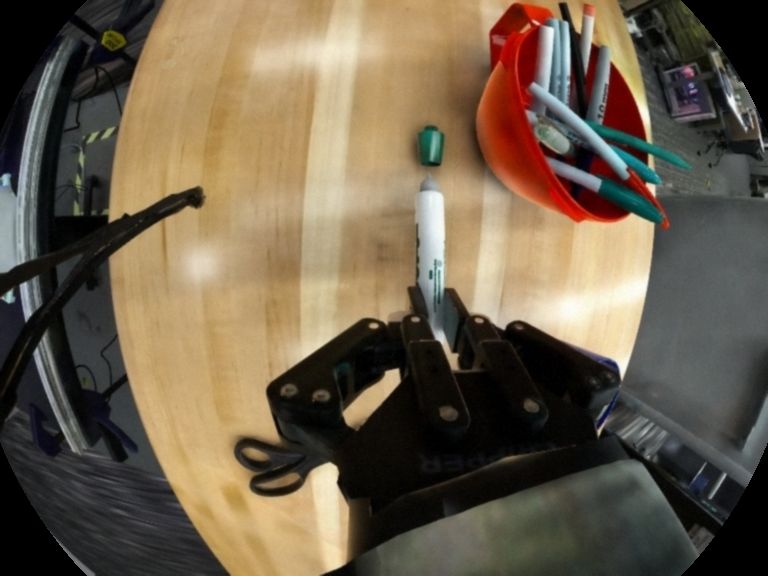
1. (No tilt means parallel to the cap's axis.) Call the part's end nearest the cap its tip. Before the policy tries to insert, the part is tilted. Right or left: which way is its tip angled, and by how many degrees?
Left, 3 degrees

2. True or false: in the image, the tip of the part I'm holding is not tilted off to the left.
False

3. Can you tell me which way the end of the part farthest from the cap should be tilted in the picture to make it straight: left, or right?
Left

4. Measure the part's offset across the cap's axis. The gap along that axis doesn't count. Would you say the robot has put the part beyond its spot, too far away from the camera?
No

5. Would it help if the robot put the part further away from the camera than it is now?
Yes

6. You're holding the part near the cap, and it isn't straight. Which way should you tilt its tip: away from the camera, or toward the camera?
toward
